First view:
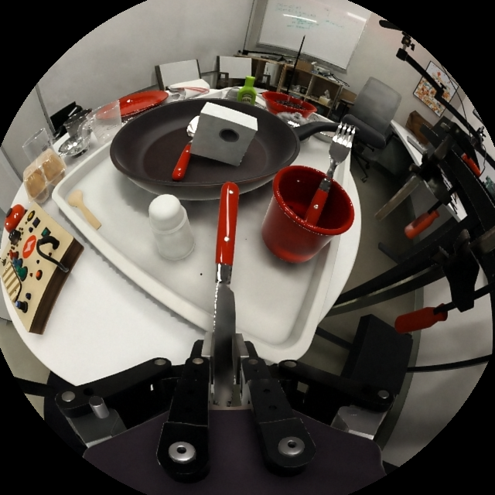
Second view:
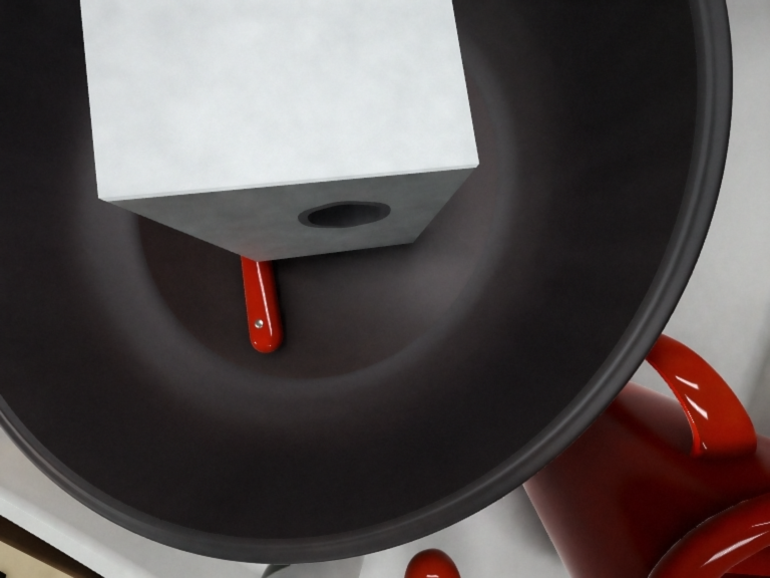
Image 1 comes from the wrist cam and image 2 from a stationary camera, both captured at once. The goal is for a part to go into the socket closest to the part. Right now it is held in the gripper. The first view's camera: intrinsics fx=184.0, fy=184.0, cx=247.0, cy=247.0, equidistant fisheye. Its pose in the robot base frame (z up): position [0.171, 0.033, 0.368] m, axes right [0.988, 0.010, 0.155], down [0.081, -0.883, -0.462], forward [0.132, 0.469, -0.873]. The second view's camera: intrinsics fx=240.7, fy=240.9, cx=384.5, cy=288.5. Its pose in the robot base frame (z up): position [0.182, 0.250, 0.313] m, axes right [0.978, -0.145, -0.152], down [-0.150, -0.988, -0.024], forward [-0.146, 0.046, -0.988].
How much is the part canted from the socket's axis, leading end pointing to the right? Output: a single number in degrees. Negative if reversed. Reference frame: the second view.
0
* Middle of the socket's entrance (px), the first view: (229, 135)
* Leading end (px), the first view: (231, 183)
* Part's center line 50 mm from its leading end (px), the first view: (227, 224)
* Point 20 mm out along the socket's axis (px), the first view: (227, 141)
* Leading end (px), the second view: (428, 556)
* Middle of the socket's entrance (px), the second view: (345, 216)
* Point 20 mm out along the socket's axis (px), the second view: (354, 277)
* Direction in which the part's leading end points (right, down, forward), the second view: [-0.15, -0.99, 0.01]
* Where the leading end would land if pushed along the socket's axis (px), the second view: (377, 210)
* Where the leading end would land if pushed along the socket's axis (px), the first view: (236, 136)
